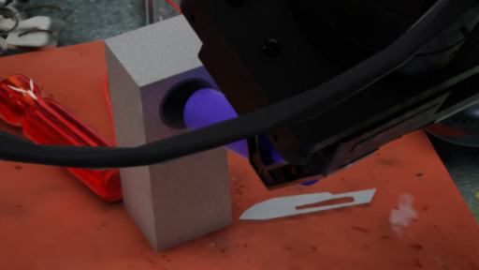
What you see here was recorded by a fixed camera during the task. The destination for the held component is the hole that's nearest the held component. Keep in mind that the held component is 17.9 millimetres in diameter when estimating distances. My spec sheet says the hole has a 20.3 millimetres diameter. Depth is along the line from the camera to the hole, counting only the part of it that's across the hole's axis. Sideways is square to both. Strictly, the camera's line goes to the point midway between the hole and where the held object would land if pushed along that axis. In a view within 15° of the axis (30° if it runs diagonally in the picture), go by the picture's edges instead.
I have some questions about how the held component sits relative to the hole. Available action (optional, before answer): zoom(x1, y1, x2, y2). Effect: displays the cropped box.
zoom(140, 40, 280, 180)
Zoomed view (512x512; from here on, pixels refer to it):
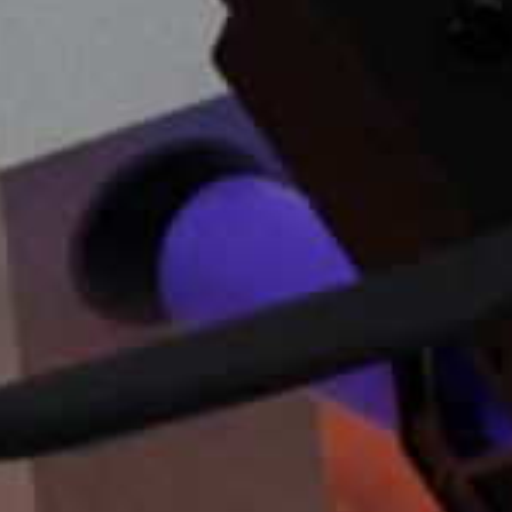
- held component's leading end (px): (226, 256)
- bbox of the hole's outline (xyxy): [81, 148, 258, 314]
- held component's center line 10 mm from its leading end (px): (281, 283)
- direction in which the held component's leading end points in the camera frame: [-0.58, -0.28, 0.77]
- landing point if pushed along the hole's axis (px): (215, 243)

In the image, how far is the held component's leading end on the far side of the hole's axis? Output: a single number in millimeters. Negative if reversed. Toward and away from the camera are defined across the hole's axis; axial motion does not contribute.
5.1

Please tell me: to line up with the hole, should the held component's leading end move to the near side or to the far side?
near side

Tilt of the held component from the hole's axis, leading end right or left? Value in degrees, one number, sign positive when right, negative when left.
-15.5

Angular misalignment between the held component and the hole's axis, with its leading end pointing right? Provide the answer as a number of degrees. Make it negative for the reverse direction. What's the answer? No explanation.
-15.5

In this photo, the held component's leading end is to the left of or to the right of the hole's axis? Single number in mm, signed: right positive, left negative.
2.9

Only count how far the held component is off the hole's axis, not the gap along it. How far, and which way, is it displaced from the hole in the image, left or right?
2.9 mm right

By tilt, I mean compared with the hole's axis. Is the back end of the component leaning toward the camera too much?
Yes

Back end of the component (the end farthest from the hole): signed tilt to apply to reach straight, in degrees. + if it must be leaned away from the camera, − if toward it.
8.6°
